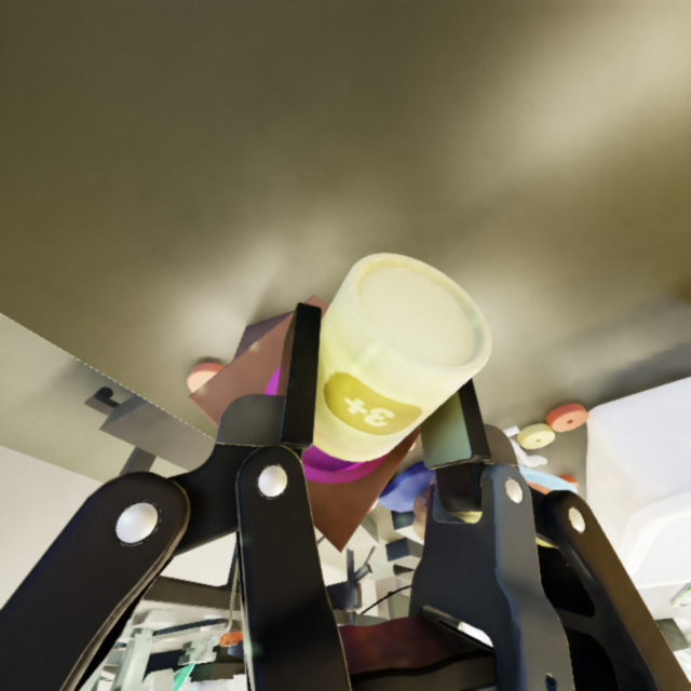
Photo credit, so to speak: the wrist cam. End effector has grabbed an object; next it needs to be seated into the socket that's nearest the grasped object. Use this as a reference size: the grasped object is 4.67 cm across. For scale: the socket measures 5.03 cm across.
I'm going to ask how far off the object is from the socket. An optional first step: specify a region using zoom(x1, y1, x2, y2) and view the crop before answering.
zoom(190, 180, 490, 480)
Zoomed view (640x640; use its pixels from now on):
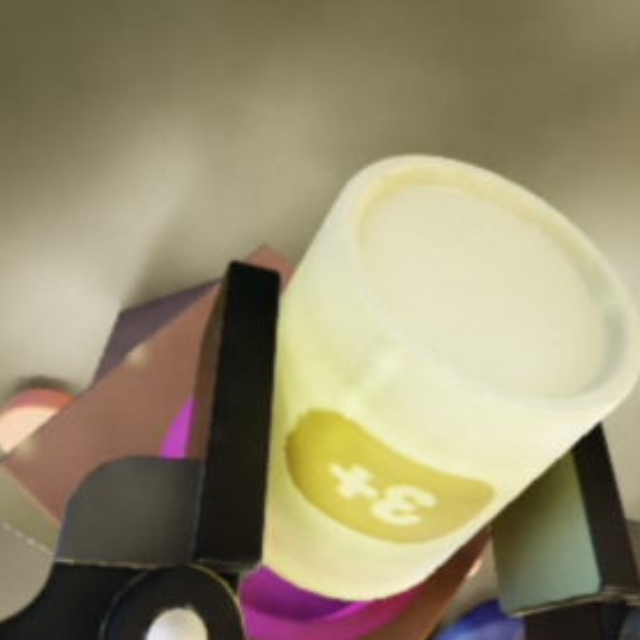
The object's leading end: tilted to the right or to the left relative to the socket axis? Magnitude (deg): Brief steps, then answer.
Leading end at (343, 458)
30 mm back along its center line: (421, 361)
If it were straight, that would be at (388, 396)
The difference has a component of 36.7 px to the right
At about 7.35 px/mm, that's 36.7 / 7.35 = 5.0 mm
Its back end leans asin(5.0 / 30) = 10° that way, so its leading end points to the left
Final answer: Left, 10°
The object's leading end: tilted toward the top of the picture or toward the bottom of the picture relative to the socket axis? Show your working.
Leading end at (343, 458)
30 mm back along its center line: (421, 361)
If it were straight, that would be at (388, 396)
The difference has a component of 40.3 px toward the top of the picture
At about 7.01 px/mm, that's 40.3 / 7.01 = 5.7 mm
Its back end leans asin(5.7 / 30) = 11° that way, so its leading end points toward the bottom of the picture
Final answer: Down
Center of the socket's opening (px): (307, 481)
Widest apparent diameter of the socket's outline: 257 px
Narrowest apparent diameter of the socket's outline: 251 px
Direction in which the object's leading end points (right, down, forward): [-0.33, 0.57, 0.75]
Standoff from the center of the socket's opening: 17.2 mm
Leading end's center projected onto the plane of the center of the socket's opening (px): (327, 480)
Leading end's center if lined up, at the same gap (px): (321, 458)
